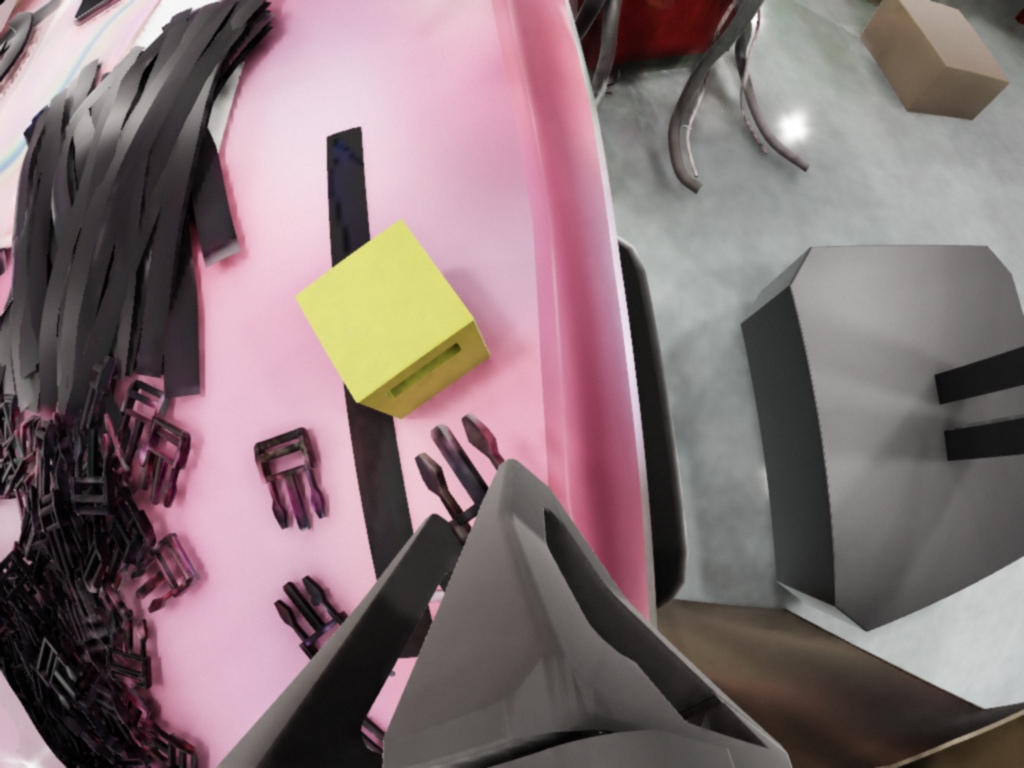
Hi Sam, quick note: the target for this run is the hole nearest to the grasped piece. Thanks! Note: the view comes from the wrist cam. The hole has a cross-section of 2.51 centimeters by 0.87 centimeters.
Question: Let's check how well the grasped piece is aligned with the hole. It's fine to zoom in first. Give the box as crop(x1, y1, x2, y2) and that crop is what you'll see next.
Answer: crop(270, 250, 520, 500)
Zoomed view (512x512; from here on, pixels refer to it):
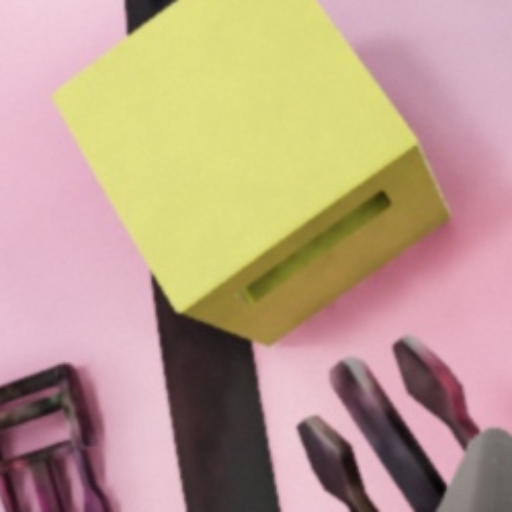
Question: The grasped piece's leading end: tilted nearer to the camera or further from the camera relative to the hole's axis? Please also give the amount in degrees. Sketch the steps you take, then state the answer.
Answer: If it were straight, the grasped piece would be seen about 79° from end-on
It's seen about 76° from end-on
Its rear end leans 79 - 76 = 3° nearer to the camera, so its leading end points further from the camera
Answer: 3 deg further
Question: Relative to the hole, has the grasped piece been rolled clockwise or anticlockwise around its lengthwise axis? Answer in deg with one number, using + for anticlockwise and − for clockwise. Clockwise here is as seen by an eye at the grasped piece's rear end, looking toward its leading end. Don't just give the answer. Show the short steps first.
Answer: Across its leading end, its midline runs from (329, 374) to (353, 353)
Matched to the hole, that would run from (327, 374) to (356, 353)
So it's rolled about 21° anticlockwise
Answer: +21
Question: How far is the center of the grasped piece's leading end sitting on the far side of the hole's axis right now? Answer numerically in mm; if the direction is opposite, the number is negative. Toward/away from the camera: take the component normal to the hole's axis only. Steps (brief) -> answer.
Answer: Leading end at (341, 363), hole at (315, 248)
Gap along the axis ≈ 19.5 mm
Pushed straight in, it lands at (255, 232)
Its miss has a component of 46.7 px nearer to the camera
Scale that way ≈ 2.39 px/mm
Offset = 46.7 / 2.39 = 19.5 mm
Answer: -19.5
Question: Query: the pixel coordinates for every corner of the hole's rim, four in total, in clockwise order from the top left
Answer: (234, 295), (382, 189), (392, 204), (252, 304)
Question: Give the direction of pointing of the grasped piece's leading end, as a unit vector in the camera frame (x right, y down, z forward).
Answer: [-0.56, -0.79, 0.24]
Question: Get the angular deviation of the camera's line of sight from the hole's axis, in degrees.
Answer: 73
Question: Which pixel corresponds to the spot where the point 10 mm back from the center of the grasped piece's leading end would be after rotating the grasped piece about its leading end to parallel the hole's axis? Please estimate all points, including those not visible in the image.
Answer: (389, 434)
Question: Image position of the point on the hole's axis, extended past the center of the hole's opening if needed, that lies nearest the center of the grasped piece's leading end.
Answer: (392, 362)
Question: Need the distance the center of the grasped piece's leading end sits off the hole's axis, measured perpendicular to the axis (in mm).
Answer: 20.3
